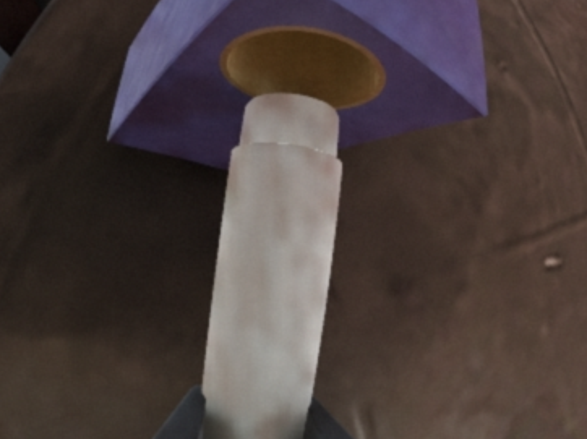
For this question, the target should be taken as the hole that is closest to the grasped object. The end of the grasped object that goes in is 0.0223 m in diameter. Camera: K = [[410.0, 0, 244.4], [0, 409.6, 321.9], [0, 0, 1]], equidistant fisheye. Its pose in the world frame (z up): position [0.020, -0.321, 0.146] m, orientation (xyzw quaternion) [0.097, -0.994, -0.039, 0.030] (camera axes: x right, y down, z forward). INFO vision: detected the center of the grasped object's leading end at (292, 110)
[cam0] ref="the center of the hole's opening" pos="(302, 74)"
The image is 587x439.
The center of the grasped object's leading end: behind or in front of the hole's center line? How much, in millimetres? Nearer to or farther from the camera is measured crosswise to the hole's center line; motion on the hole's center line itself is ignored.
9 mm behind
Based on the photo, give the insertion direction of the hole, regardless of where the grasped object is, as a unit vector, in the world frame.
[0.06, -1.00, 0.00]
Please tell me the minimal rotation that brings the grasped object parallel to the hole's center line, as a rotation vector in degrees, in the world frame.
[5, 0, -1]
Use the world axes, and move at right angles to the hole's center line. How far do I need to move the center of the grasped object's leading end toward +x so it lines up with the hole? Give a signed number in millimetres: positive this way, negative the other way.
0
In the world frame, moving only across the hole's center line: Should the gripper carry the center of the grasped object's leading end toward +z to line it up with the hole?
Yes
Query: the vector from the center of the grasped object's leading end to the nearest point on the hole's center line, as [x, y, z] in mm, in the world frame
[0.0, 0.0, 9.0]
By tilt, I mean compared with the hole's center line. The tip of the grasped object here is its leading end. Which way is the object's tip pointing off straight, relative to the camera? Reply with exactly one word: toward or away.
toward
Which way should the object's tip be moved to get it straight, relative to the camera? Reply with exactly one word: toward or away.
away
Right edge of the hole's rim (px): (376, 86)
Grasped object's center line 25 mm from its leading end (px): (278, 228)
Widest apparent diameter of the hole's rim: 152 px
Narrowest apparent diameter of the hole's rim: 75 px
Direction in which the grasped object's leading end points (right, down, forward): [0.12, -0.98, -0.17]
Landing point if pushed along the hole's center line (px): (294, 95)
